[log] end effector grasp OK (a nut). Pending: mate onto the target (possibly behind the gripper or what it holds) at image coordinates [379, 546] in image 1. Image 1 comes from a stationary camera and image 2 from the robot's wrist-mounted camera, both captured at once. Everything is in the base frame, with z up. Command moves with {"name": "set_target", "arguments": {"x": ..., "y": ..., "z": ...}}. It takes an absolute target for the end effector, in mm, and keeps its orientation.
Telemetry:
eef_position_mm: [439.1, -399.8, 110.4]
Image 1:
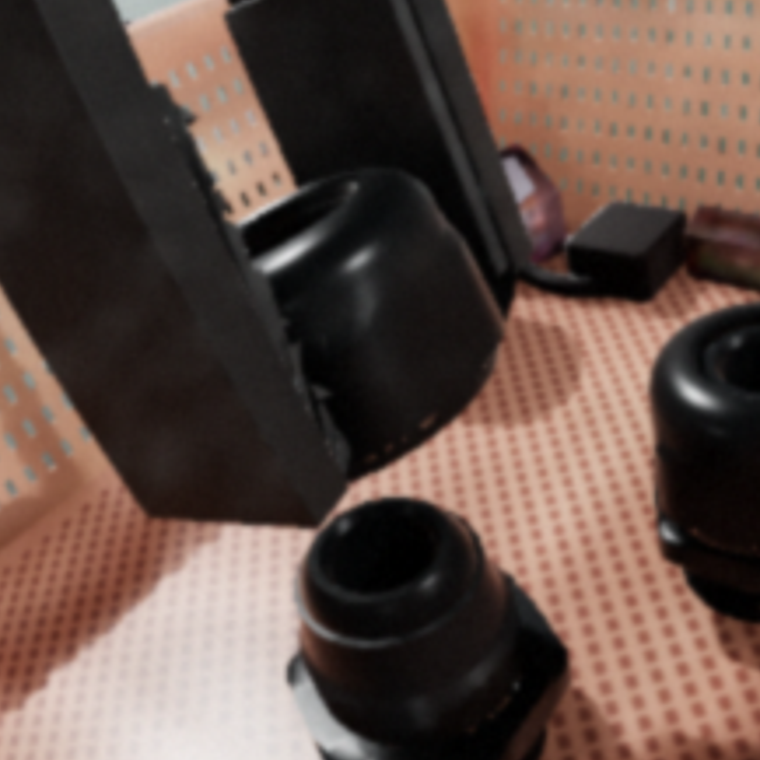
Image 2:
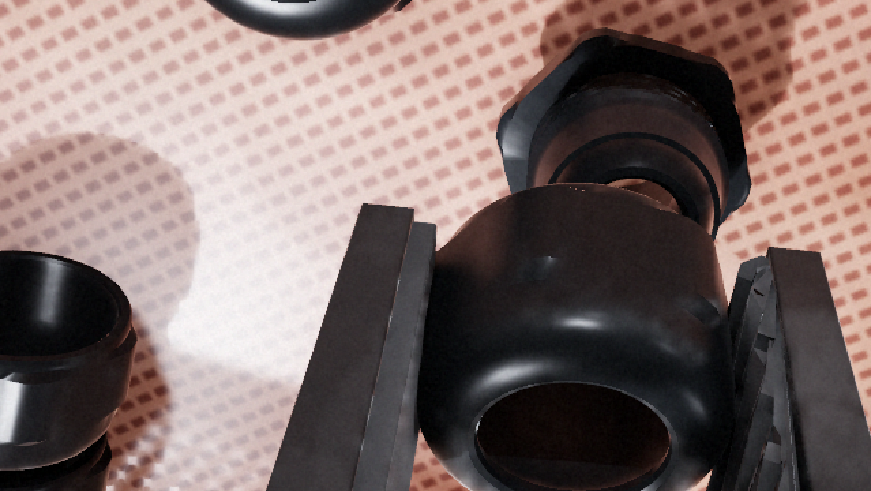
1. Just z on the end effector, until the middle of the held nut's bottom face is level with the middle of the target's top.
{"name": "set_target", "arguments": {"x": 439.1, "y": -399.8, "z": 92.0}}
